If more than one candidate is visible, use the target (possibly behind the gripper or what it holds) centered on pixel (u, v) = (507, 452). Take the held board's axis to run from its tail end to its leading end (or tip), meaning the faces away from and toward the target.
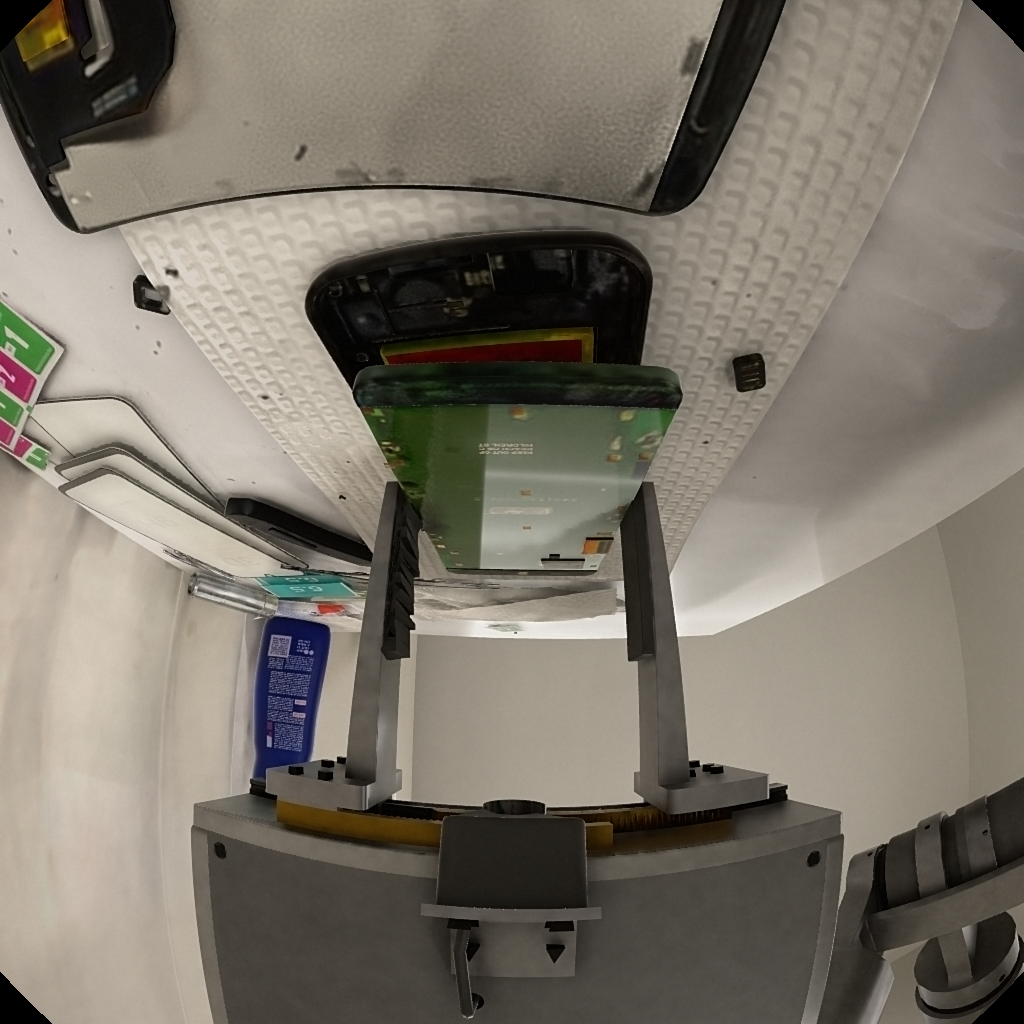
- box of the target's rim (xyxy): [291, 245, 651, 538]

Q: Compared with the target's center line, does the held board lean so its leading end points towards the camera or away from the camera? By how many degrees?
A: towards, 1.1°

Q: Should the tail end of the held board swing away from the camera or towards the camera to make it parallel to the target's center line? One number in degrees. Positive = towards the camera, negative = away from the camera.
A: 1.1
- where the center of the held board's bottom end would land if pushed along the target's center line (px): (520, 471)
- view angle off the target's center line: 59.1°

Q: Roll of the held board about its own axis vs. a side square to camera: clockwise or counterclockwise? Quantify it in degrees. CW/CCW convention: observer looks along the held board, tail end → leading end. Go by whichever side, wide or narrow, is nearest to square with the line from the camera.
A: counterclockwise, 1.0°
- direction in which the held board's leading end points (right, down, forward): [0.02, -0.92, 0.38]

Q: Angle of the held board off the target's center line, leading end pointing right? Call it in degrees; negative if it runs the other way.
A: 0.7

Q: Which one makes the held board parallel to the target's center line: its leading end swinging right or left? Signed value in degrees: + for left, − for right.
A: 0.7
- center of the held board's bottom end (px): (520, 506)
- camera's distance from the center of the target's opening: 13.9 cm

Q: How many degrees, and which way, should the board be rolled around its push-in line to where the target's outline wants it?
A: 5.3° counterclockwise.

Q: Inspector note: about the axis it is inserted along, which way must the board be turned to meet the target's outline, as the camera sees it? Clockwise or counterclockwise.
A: counterclockwise

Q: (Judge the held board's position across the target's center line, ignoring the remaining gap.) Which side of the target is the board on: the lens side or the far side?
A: the far side

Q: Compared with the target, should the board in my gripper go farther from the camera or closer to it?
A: It should go closer to the camera.
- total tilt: 1.3°
